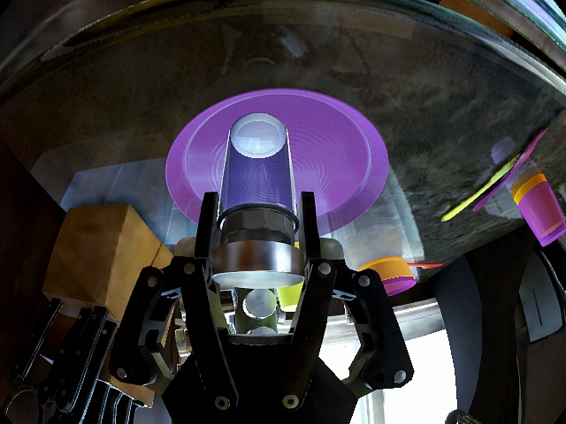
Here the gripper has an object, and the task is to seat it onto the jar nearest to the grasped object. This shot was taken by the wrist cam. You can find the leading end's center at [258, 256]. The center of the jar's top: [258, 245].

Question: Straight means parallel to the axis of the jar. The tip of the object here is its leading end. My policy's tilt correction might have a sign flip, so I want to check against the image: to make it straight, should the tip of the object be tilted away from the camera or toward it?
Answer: The tip should be tilted away from the camera.
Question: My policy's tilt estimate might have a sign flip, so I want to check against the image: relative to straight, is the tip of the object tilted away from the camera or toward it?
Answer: The tip is tilted toward the camera.
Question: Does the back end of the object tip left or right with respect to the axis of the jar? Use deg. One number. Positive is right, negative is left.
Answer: -1
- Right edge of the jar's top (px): [295, 245]
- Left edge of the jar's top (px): [221, 245]
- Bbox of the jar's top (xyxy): [221, 226, 295, 260]
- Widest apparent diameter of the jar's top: 74 px
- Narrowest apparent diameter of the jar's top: 33 px
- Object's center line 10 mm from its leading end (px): [258, 276]
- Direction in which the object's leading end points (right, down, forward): [-0.03, -0.89, 0.46]
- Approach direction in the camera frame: [-0.06, -0.82, 0.56]
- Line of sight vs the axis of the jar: 64°
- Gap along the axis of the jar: 7 mm
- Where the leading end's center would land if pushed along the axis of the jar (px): [258, 244]
